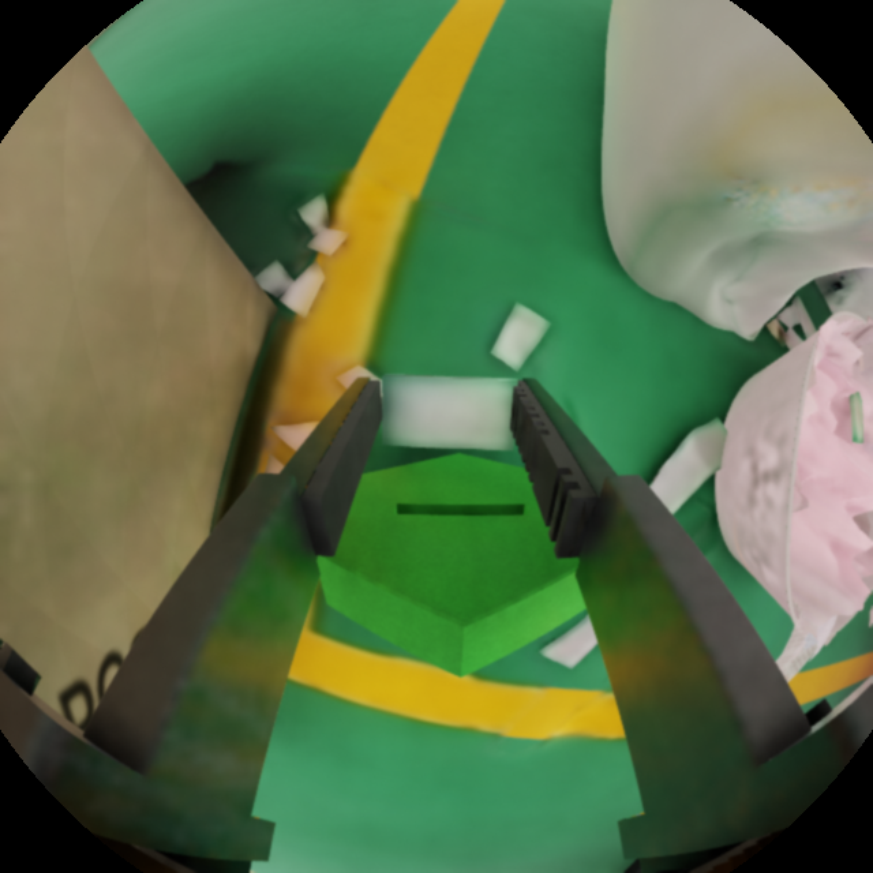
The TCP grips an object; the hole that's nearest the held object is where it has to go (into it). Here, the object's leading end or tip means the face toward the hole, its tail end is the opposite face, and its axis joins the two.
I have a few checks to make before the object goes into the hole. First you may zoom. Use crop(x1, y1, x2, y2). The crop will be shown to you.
crop(270, 290, 560, 580)
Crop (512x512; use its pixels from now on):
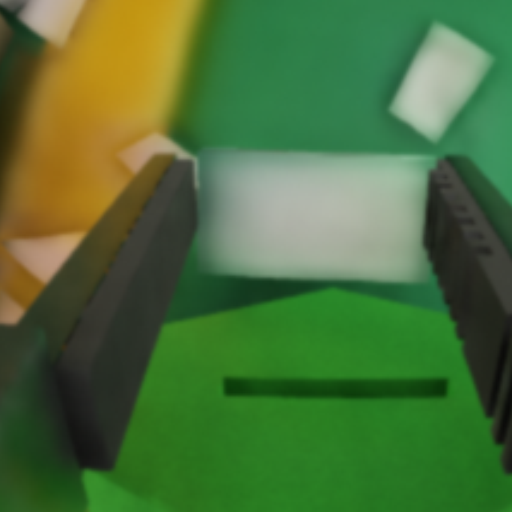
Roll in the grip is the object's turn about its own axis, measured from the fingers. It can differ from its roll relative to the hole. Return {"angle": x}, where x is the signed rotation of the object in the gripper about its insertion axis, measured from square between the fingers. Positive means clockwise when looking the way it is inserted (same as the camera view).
{"angle": 11.4}
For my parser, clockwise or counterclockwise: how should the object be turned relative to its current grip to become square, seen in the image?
counterclockwise
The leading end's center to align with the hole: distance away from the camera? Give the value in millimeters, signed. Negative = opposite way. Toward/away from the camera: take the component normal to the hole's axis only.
+0.3
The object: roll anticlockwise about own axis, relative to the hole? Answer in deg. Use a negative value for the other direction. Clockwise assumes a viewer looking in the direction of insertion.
-9.9
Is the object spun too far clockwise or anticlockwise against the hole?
clockwise
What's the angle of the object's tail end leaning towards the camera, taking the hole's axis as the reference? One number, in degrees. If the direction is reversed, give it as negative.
+1.0
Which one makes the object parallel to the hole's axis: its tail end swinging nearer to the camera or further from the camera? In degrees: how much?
Further, 1.0 degrees
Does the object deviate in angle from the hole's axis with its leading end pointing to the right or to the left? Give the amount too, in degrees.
Right, 0.1 degrees
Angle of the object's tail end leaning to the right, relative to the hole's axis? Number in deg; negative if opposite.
-0.1
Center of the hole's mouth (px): (336, 388)
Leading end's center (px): (311, 278)
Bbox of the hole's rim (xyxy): [217, 376, 455, 397]
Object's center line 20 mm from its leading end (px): (310, 156)
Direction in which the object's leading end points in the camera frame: [0.01, 0.93, 0.36]
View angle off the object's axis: 66.9 degrees
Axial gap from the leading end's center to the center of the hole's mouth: 20.9 mm
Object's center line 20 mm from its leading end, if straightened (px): (311, 155)
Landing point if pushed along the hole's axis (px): (310, 389)
